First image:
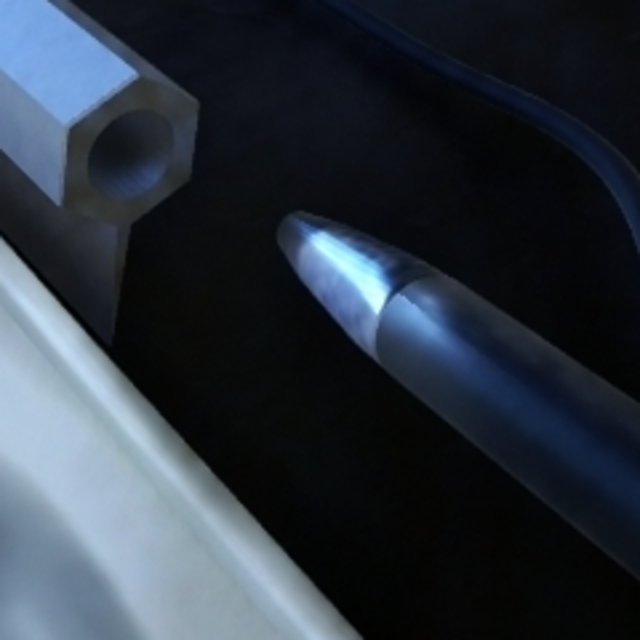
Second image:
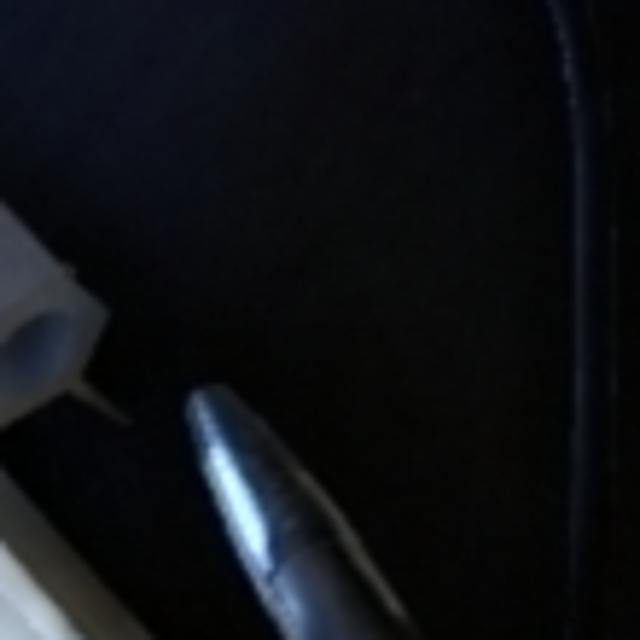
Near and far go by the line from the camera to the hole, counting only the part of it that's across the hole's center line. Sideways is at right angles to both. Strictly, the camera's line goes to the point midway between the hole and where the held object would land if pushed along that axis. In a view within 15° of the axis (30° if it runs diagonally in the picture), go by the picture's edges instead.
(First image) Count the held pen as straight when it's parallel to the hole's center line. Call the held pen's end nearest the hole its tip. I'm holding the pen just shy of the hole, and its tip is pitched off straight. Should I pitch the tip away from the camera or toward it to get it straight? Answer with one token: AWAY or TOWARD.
TOWARD

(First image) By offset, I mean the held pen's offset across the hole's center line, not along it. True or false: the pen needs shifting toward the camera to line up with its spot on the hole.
True

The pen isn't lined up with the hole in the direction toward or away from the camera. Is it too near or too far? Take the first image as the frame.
Too far

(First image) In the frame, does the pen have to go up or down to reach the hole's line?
It has to go down in the frame.

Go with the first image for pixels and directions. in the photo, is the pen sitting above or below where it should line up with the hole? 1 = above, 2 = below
1

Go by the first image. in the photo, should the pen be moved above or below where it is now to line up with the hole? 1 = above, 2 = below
2
